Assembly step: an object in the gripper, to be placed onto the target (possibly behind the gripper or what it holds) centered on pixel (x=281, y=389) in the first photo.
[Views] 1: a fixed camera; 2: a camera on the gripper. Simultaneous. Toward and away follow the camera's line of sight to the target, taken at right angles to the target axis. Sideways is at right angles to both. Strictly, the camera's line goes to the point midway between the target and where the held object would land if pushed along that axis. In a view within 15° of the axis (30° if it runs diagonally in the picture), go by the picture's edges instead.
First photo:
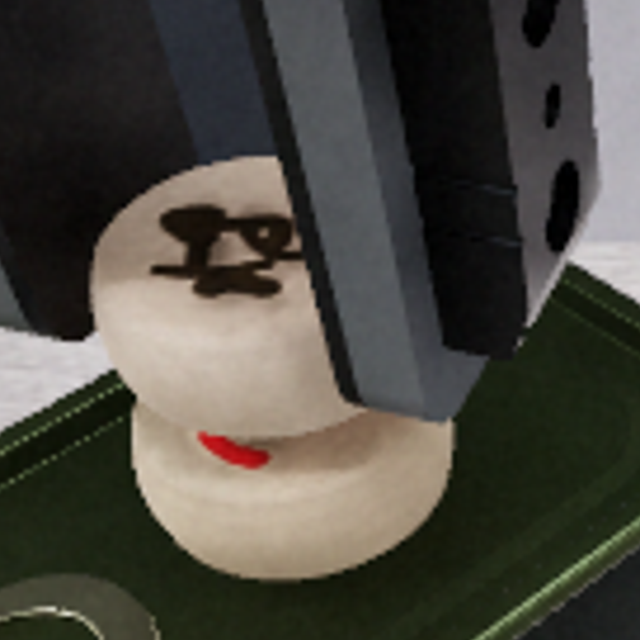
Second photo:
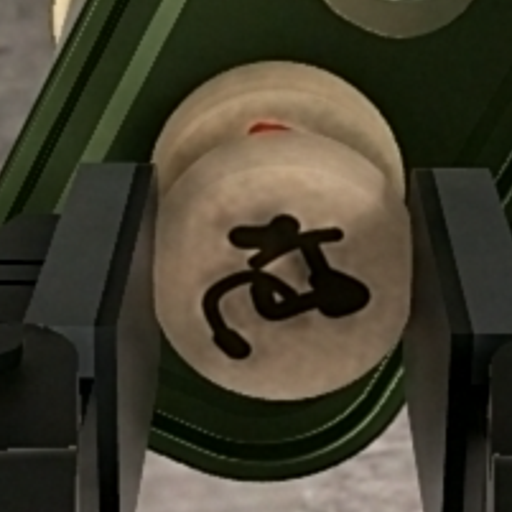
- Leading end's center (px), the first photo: [280, 345]
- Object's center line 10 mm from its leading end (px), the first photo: [253, 238]
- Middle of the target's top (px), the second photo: [277, 209]
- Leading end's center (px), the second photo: [282, 241]
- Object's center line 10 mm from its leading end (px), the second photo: [282, 290]
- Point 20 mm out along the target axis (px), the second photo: [282, 304]
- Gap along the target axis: 2.7 mm
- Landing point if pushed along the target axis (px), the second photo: [282, 229]
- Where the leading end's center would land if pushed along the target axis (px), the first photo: [288, 371]

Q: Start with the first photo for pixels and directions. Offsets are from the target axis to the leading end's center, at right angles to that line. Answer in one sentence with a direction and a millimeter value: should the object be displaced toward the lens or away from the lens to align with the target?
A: It should be displaced 2.0 mm toward the lens.

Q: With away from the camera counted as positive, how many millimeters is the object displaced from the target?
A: 2.0 mm

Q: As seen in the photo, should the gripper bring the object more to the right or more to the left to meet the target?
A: It should bring it more to the left.

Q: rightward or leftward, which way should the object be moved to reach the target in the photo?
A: leftward

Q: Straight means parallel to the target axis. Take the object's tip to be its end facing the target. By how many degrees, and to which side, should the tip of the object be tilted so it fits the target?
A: 2° to the right

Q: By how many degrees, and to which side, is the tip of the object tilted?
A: 2° to the left

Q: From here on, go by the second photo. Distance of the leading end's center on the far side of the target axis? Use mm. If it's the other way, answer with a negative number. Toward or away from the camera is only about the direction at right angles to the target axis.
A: 2.1

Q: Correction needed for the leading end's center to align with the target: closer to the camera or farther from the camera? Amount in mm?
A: Closer, 2.1 mm

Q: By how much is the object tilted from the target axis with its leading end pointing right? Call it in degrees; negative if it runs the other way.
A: 1
